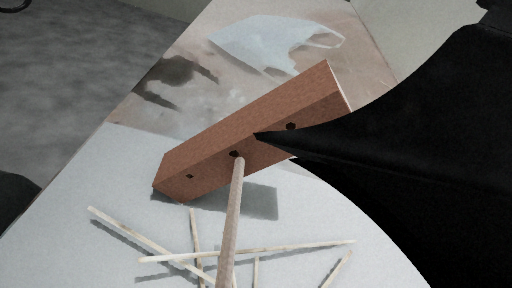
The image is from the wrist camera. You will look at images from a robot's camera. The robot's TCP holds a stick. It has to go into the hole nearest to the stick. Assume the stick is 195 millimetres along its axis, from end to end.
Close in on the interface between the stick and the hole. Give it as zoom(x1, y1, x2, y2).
zoom(190, 140, 290, 240)
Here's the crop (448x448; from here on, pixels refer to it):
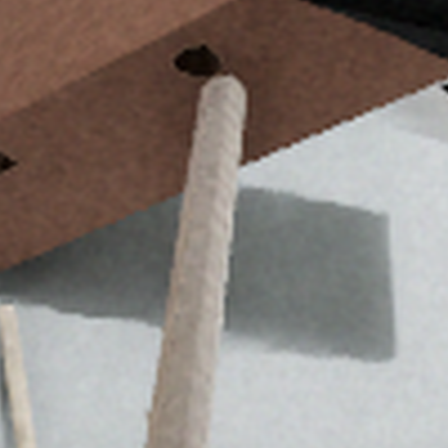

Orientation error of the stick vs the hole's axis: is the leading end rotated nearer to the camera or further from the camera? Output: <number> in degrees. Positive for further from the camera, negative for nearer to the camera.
8.1

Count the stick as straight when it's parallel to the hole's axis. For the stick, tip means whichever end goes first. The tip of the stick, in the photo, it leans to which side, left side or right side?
right

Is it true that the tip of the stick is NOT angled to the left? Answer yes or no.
yes

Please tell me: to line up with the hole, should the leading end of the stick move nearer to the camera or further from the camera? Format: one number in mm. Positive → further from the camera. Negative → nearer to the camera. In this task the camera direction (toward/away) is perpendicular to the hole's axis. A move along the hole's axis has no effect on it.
-2
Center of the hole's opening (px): (198, 63)
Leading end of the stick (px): (224, 92)
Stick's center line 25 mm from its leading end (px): (208, 212)
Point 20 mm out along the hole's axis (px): (186, 166)
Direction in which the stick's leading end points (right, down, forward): [0.03, -0.60, 0.80]
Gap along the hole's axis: 4 mm
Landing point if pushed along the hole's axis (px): (225, 75)
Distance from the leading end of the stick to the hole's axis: 5 mm
